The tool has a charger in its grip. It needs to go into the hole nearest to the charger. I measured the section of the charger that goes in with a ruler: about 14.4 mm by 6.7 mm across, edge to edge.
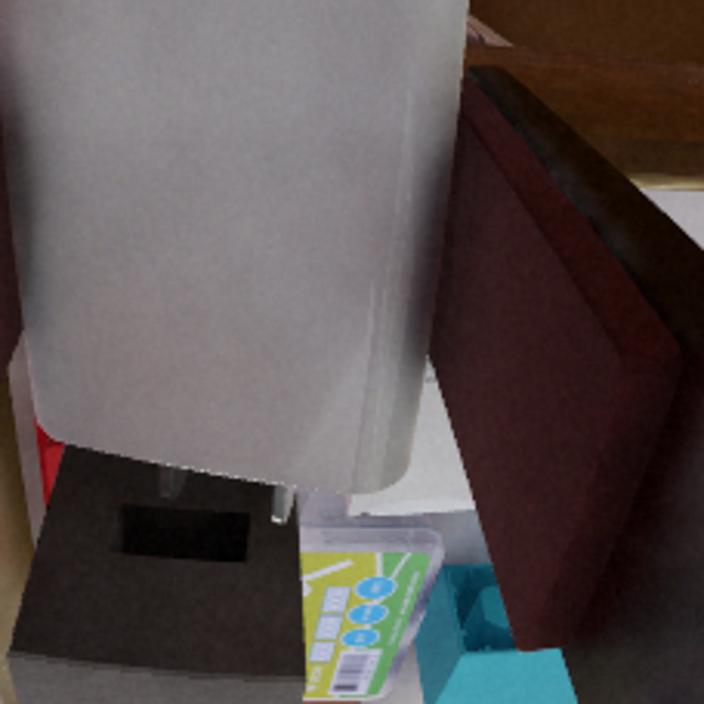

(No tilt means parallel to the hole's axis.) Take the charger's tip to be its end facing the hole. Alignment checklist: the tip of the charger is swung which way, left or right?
right
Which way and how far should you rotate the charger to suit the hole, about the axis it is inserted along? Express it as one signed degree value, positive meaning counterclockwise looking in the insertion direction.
+15°
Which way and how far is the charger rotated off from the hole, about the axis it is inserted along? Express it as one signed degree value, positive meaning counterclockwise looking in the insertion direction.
-15°
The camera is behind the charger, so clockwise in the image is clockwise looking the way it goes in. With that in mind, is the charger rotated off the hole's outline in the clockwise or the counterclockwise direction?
It's rotated off in the clockwise direction.
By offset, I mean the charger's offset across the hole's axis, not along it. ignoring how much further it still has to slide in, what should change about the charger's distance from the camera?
make it closer
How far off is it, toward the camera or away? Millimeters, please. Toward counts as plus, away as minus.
-2.2 mm
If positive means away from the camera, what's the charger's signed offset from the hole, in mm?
+2.2 mm
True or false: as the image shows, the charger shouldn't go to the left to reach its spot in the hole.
False
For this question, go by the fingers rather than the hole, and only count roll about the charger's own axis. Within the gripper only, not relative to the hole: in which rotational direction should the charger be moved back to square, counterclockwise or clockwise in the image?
Counterclockwise
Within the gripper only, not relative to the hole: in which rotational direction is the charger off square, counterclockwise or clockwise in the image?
Clockwise
